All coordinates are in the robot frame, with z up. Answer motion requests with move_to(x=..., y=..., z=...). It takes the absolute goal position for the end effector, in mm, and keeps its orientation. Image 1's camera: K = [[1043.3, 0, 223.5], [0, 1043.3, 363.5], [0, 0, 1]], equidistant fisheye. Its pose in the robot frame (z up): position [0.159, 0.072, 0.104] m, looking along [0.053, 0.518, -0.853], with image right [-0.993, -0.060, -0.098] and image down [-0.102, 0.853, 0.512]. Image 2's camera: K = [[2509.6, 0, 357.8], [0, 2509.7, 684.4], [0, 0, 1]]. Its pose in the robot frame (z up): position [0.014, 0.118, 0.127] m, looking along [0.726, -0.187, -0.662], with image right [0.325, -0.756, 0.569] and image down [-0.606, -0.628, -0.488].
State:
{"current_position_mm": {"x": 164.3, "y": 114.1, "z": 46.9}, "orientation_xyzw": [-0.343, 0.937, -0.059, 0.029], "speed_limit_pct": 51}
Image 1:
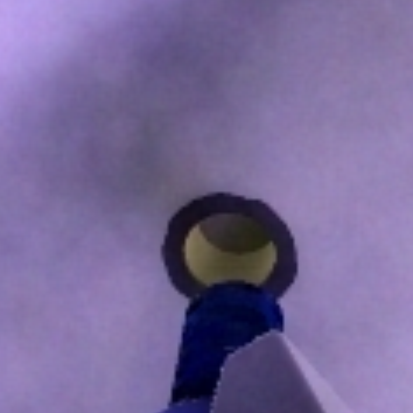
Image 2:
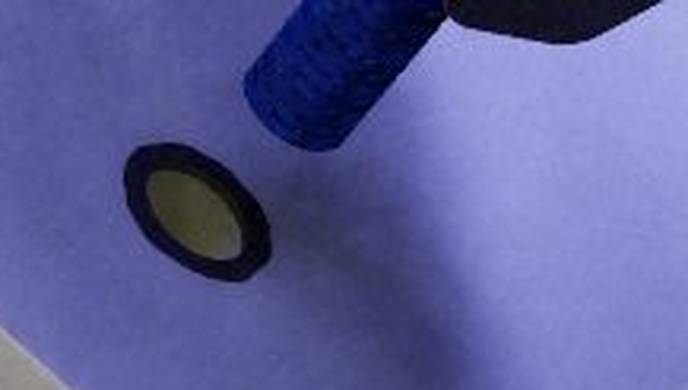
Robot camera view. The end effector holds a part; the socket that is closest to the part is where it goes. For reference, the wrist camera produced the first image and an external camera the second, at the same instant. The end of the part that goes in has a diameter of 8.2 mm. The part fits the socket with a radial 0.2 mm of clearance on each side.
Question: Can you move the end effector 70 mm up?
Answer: move_to(x=164.3, y=114.1, z=116.9)
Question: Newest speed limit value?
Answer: 51%
